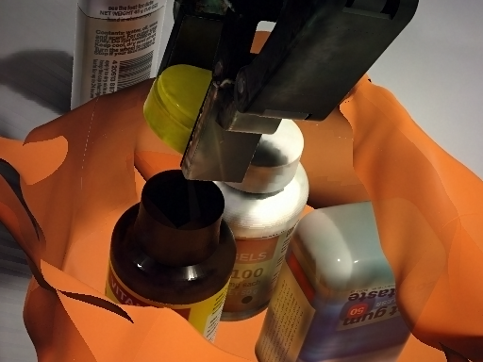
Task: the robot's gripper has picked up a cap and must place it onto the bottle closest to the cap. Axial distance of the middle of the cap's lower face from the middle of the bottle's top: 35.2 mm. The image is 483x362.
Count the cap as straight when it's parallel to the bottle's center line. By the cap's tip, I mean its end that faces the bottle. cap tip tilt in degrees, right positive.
-16
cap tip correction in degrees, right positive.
16
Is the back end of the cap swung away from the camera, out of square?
Yes
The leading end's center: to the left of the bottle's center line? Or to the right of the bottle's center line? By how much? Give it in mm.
left, 0.4 mm
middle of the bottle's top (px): [183, 199]
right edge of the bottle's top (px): [224, 206]
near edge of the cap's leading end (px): [193, 159]
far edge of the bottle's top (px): [188, 169]
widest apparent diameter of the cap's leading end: 114 px
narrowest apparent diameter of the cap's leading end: 54 px
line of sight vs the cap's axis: 61 degrees
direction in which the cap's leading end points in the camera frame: [-0.45, 0.74, 0.50]
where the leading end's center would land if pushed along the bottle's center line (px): [182, 197]
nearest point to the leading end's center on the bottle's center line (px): [196, 130]
